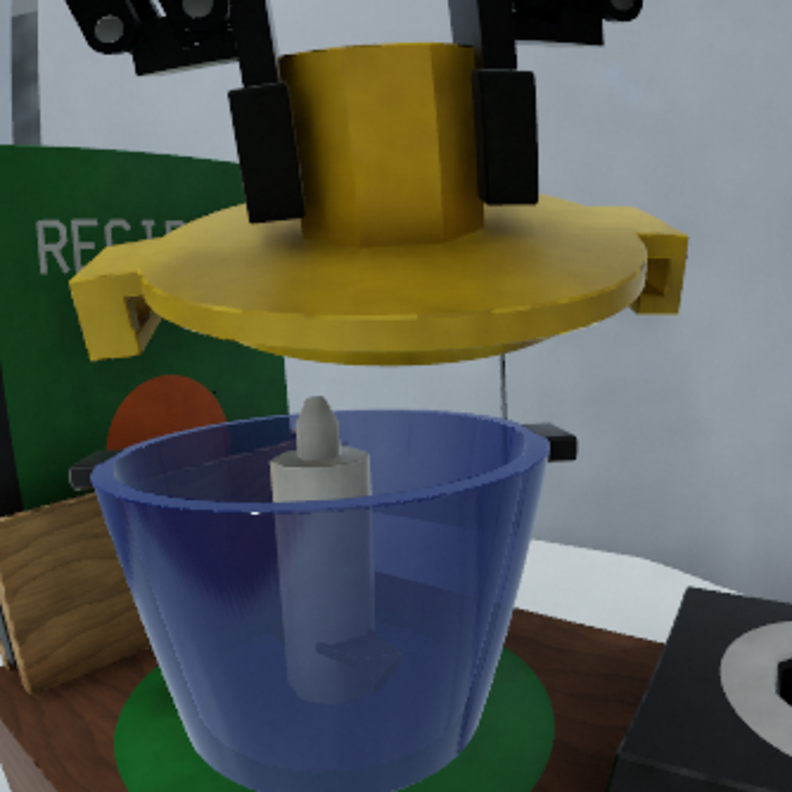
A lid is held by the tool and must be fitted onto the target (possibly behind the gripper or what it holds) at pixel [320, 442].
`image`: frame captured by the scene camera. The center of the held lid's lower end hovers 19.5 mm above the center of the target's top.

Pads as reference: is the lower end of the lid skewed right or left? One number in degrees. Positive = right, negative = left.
0
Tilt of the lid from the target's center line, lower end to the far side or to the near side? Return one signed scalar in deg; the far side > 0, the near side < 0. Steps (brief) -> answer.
If it were straight, the lid would be seen about 92° from end-on
It's seen about 69° from end-on
Its back end leans 92 - 69 = 23° to the near side, so its lower end points to the far side
Final answer: 23
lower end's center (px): (395, 304)
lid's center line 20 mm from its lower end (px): (385, 167)
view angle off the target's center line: 79 degrees
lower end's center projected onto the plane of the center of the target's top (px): (403, 437)
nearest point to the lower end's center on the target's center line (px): (309, 310)
